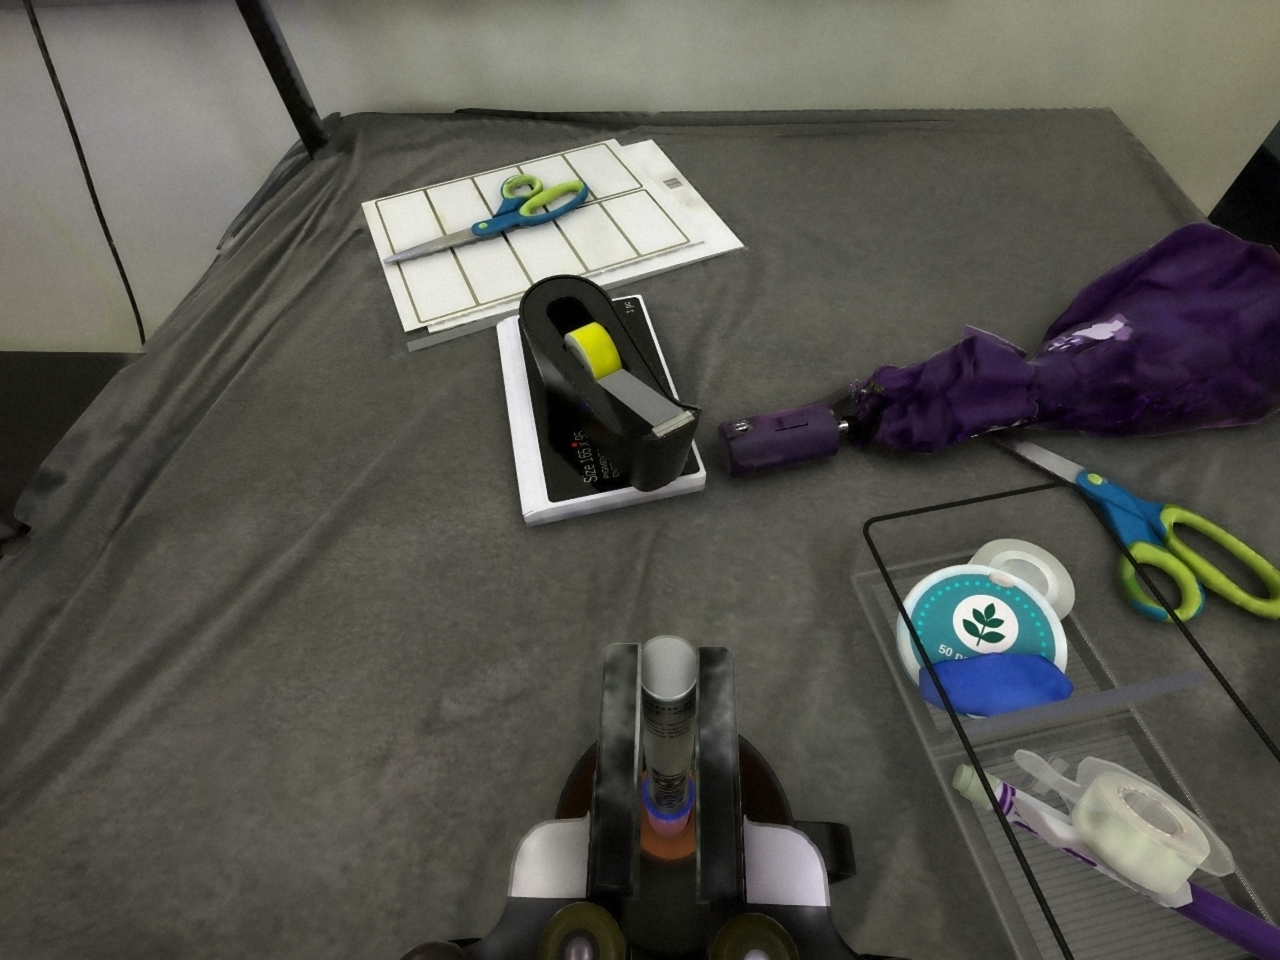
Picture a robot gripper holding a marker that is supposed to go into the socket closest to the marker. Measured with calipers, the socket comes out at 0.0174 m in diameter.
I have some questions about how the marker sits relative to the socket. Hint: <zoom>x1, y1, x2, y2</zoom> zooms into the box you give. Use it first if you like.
<zoom>600, 750, 730, 880</zoom>
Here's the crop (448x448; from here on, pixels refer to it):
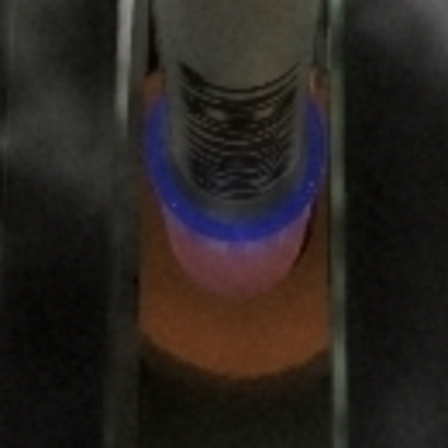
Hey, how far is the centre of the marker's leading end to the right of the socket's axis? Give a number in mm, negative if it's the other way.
-0.6
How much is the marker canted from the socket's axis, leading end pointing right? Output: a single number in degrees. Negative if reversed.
0
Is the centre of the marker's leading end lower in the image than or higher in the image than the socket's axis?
Lower
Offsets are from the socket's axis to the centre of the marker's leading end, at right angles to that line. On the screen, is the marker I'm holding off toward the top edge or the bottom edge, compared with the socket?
bottom
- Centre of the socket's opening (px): (240, 203)
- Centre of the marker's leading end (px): (235, 220)
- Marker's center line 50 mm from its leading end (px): (235, 135)
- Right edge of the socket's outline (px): (316, 202)
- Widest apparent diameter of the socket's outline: 170 px
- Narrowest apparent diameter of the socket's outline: 151 px
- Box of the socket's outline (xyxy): [165, 120, 316, 288]
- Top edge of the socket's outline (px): (238, 120)
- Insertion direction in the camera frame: [0.03, 0.59, 0.81]
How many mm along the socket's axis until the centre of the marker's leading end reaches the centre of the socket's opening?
Hard to tell from nearly end-on: about 0 to 17 mm. A look from the side would settle it.
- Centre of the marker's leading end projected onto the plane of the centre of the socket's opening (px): (235, 222)
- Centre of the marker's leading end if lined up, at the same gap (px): (240, 200)
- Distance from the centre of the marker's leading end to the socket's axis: 2.1 mm
